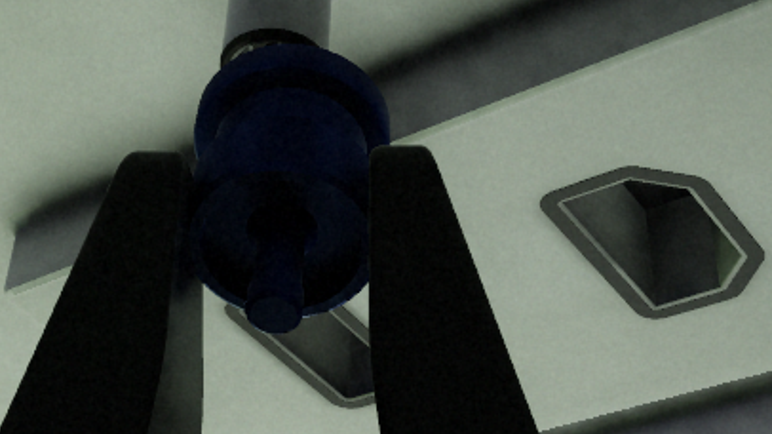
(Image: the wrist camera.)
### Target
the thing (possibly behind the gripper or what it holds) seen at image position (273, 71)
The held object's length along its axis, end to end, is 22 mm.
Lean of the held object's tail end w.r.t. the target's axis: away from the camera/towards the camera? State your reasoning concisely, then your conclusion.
If it were straight, the held object would be seen about 49° from end-on
It's seen about 34° from end-on
Its tail end leans 49 - 34 = 15° towards the camera, so its leading end points away from the camera
Answer: Towards

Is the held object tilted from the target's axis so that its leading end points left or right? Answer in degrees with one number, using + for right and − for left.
1

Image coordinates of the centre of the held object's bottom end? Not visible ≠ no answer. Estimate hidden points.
x=293, y=122

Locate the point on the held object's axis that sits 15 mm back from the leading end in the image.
x=280, y=248

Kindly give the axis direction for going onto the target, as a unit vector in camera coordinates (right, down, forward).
[0.11, -0.73, 0.68]

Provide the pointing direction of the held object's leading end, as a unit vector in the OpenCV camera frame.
[0.12, -0.52, 0.85]

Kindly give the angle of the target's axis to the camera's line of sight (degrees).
48

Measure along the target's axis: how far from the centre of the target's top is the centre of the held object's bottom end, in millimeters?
5.2 mm

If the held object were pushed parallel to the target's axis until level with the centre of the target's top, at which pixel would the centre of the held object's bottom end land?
x=297, y=71
